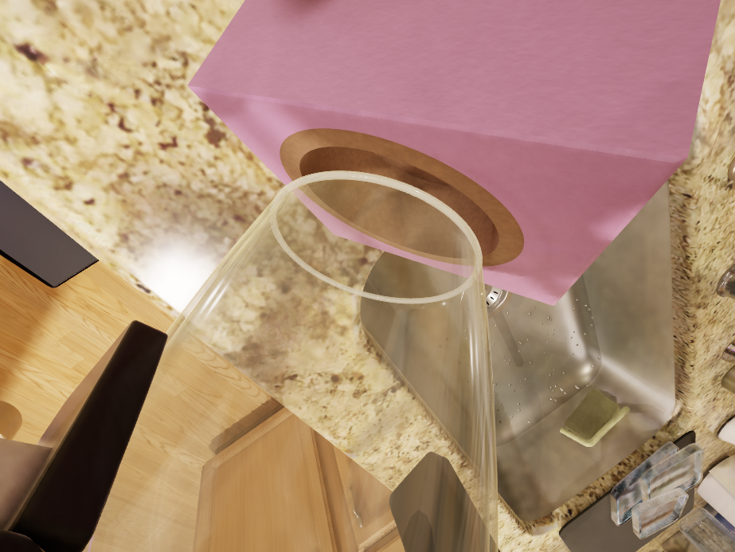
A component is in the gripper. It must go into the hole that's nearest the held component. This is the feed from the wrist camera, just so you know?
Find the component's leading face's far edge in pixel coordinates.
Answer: (357, 291)

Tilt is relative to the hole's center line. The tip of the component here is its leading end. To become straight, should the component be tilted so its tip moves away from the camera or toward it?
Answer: It should be tilted so its tip moves toward the camera.

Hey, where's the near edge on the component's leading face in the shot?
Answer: (397, 178)

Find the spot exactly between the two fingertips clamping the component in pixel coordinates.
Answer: (296, 403)

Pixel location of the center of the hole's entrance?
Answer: (394, 212)

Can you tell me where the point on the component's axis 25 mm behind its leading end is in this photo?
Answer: (350, 320)

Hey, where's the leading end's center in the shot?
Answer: (372, 249)

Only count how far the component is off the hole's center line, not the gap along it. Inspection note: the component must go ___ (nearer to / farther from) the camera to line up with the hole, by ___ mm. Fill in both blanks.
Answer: Farther from, 17 mm

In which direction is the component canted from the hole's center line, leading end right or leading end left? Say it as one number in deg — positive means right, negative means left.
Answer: -6

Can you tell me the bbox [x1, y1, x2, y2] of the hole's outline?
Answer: [299, 146, 498, 258]

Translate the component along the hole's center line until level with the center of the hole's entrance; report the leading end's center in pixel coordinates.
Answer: (396, 194)

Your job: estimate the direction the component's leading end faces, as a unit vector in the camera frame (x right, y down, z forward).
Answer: [0.25, -0.81, 0.54]
